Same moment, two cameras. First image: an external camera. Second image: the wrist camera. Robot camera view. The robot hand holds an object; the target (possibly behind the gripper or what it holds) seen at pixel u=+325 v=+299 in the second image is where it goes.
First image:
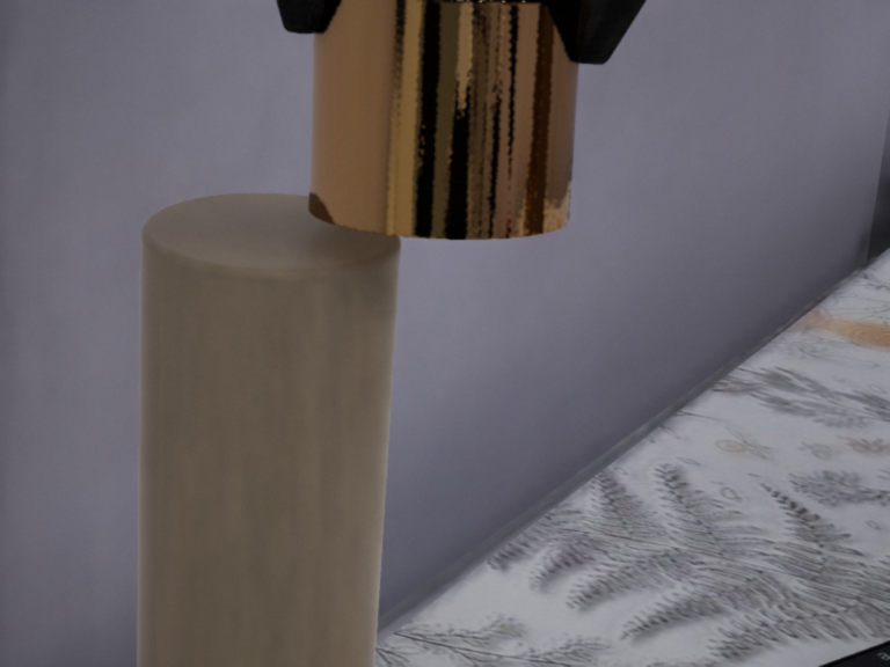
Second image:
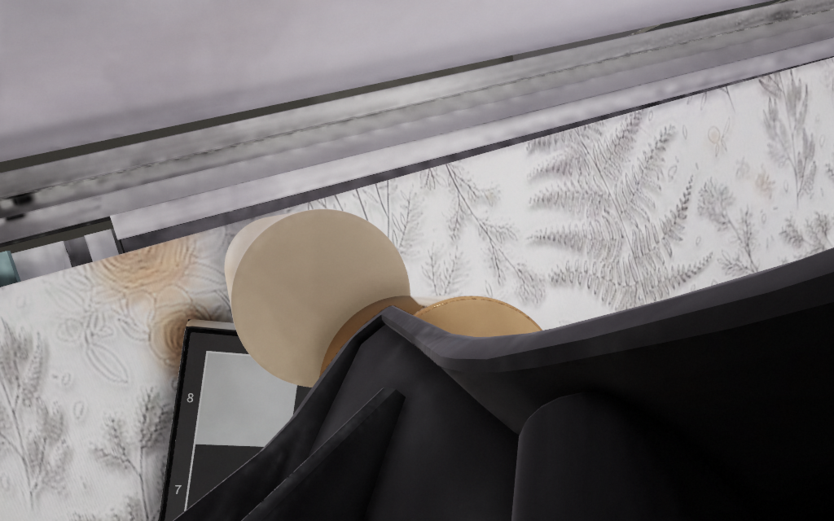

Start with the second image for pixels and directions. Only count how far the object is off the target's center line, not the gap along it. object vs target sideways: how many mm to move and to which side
18 mm, left
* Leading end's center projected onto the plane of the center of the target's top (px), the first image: (436, 244)
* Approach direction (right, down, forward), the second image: [-0.31, -0.05, 0.95]
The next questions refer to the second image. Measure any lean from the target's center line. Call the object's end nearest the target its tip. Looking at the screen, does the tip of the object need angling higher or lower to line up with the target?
Higher
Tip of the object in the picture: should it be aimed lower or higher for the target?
higher
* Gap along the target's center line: 5 mm
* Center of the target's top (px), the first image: (271, 228)
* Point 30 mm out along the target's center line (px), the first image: (277, 50)
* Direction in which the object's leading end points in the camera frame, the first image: [-0.04, 0.97, 0.25]
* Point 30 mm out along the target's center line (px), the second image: (351, 316)
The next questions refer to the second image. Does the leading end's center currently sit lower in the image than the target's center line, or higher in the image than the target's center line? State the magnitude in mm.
Lower, 21 mm
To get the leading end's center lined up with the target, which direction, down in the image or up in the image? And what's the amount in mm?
Up, 21 mm
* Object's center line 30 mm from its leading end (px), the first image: (447, 29)
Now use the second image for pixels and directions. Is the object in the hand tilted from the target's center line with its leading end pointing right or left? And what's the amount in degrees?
Left, 4 degrees
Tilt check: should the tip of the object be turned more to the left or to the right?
right
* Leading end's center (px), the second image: (405, 384)
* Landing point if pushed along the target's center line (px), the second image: (399, 379)
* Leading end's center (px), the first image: (439, 214)
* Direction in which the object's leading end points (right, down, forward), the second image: [-0.37, 0.05, 0.93]
